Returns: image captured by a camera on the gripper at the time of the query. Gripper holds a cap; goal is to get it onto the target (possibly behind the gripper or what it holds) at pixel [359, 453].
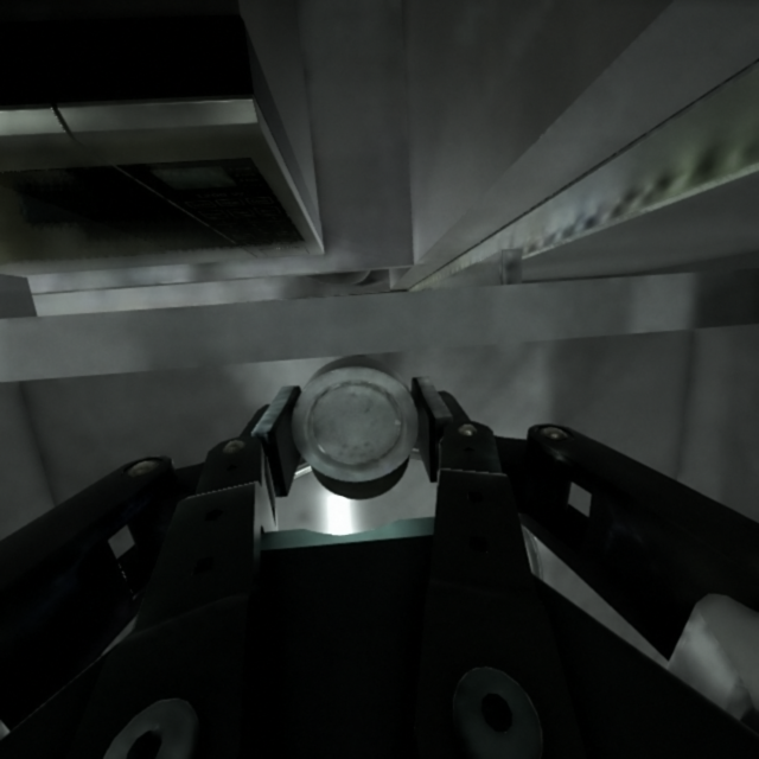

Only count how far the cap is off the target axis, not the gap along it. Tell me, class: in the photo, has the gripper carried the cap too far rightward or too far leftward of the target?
It has carried it too far leftward.
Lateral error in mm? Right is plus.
-1.1 mm
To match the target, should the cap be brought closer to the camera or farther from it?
Farther
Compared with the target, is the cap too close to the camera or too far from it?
Too close
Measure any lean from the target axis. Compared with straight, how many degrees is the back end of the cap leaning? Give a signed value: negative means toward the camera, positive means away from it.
+8°
